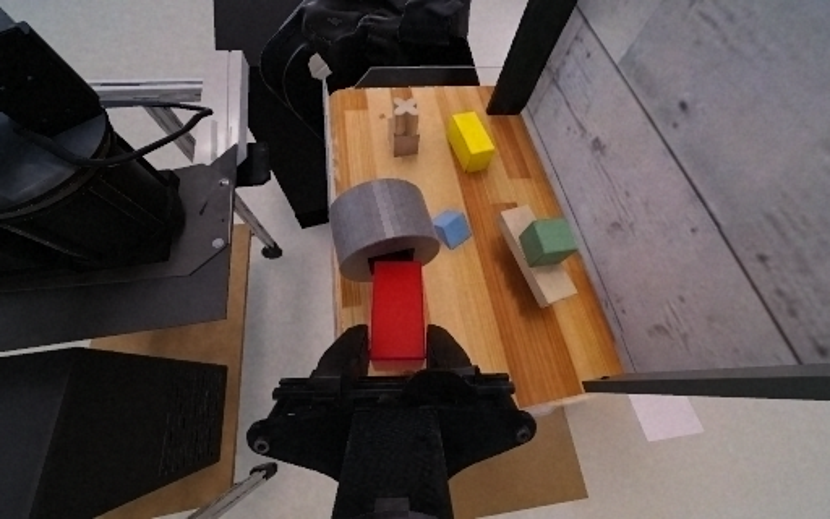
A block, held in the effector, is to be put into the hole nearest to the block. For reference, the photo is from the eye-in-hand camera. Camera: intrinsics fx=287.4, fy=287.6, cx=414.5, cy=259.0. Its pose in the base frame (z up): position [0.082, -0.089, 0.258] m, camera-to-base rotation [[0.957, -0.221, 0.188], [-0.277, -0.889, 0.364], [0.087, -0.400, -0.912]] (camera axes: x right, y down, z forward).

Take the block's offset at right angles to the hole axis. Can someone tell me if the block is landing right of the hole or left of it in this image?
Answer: It's landing right of it.
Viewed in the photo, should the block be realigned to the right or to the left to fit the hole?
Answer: Left
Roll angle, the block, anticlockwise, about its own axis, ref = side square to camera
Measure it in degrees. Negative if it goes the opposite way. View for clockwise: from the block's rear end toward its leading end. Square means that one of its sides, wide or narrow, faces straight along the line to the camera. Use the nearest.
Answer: 0
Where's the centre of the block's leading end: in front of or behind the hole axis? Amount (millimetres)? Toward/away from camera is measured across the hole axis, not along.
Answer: Hard to tell from this view: probably between 0 mm and 12 mm behind. I'd look again from closer, or from another side.
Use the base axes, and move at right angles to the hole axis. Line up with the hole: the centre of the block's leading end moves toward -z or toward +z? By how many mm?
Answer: Unclear from this view: somewhere between 6 mm -z and 6 mm +z. A closer look or another angle would help.
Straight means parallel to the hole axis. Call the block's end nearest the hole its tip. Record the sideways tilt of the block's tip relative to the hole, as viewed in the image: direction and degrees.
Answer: Right, 14°
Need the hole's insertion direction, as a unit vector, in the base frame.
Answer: [0.00, 1.00, 0.00]
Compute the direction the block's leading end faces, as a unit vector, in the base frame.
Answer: [0.26, 0.95, -0.14]
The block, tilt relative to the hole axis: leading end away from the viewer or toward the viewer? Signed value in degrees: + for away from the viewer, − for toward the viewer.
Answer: 10
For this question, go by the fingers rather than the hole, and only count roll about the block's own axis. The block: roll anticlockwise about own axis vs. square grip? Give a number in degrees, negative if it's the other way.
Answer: 0
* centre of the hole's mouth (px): (391, 262)
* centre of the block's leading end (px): (398, 272)
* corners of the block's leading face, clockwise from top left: (374, 260), (421, 260), (418, 282), (377, 282)
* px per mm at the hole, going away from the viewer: 0.6
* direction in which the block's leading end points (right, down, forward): [-0.03, -0.85, 0.53]
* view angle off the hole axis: 68°
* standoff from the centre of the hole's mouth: 7 mm
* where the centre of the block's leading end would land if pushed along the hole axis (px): (395, 263)
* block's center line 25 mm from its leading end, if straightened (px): (408, 307)
